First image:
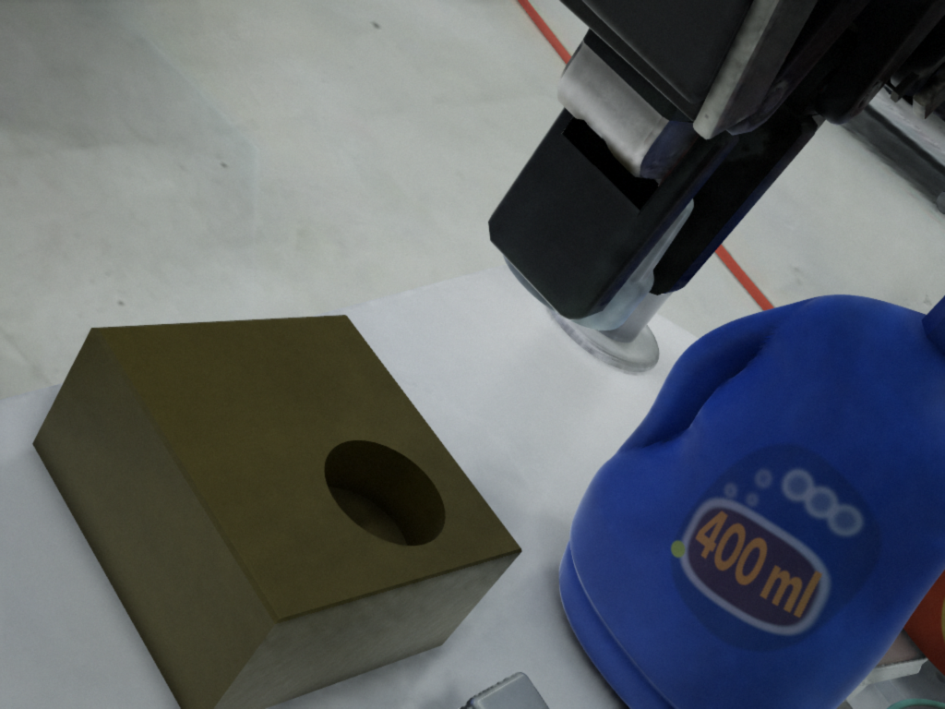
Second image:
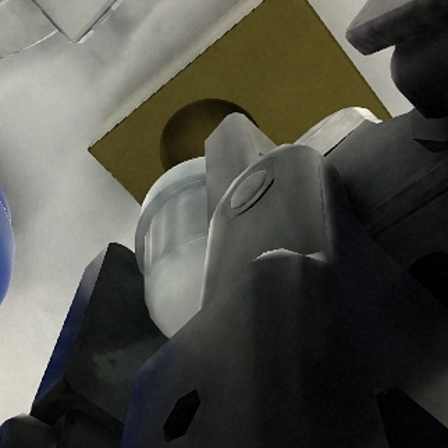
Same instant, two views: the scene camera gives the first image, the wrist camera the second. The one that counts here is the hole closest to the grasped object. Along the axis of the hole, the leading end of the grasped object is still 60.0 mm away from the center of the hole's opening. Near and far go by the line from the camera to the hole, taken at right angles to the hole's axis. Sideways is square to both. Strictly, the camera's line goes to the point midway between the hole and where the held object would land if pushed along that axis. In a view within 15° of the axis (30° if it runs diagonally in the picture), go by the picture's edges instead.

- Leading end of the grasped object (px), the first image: [562, 279]
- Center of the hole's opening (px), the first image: [386, 491]
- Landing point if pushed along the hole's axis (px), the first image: [386, 513]
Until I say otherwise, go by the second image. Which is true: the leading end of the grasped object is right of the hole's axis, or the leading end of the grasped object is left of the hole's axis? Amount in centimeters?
0.01 cm left
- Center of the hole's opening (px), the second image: [211, 150]
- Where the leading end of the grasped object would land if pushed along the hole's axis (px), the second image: [210, 127]
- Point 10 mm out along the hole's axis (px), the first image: [411, 456]
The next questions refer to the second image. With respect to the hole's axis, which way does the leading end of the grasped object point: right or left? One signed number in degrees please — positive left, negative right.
0.1
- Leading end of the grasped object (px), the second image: [214, 226]
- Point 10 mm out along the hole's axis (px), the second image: [212, 163]
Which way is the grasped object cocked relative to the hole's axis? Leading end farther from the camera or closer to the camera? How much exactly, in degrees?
0.6 deg farther
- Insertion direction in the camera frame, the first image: [-0.51, 0.70, 0.49]
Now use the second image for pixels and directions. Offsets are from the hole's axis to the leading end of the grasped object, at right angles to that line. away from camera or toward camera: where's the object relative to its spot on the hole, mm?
toward camera, 6.0 mm
